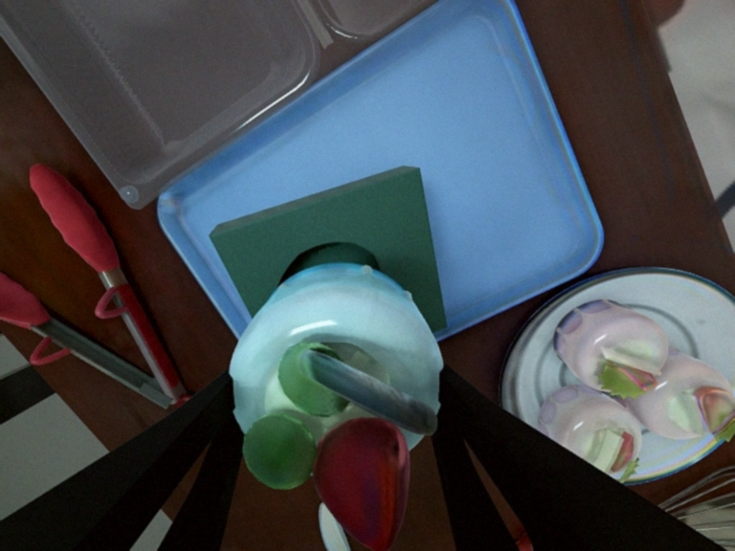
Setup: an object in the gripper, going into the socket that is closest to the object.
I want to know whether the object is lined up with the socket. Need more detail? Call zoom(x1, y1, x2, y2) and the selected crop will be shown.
zoom(100, 111, 540, 551)
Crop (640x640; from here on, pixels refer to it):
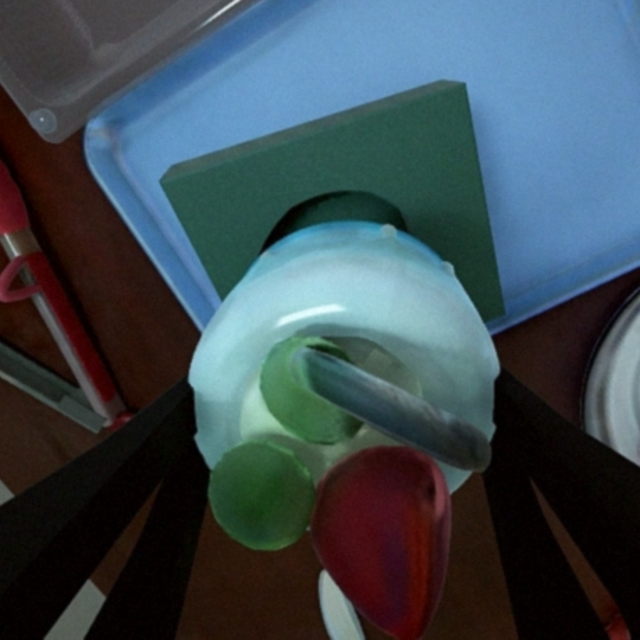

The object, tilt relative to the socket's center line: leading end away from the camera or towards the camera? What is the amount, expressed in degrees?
7.9 degrees away

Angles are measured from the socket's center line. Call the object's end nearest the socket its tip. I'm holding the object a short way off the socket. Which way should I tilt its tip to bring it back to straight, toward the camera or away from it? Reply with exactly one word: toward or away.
toward

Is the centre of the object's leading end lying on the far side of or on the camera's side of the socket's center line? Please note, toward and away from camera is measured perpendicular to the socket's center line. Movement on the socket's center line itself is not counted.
camera's side

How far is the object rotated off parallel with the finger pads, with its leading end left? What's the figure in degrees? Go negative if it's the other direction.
-0.6

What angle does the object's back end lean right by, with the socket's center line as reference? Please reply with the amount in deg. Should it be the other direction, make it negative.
-10.1

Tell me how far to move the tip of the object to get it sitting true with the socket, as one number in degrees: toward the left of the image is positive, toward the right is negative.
10.1°

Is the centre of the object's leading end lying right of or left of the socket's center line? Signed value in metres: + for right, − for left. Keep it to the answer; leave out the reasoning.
-0.005

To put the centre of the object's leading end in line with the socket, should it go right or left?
right

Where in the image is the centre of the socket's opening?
(344, 270)

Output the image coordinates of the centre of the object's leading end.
(351, 334)

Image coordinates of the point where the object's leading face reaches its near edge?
(312, 223)

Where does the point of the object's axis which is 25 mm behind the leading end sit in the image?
(348, 391)

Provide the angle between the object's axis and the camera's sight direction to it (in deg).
30.1

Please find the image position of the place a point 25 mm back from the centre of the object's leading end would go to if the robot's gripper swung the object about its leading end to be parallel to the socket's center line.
(371, 396)

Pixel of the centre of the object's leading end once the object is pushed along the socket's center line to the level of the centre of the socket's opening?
(322, 249)
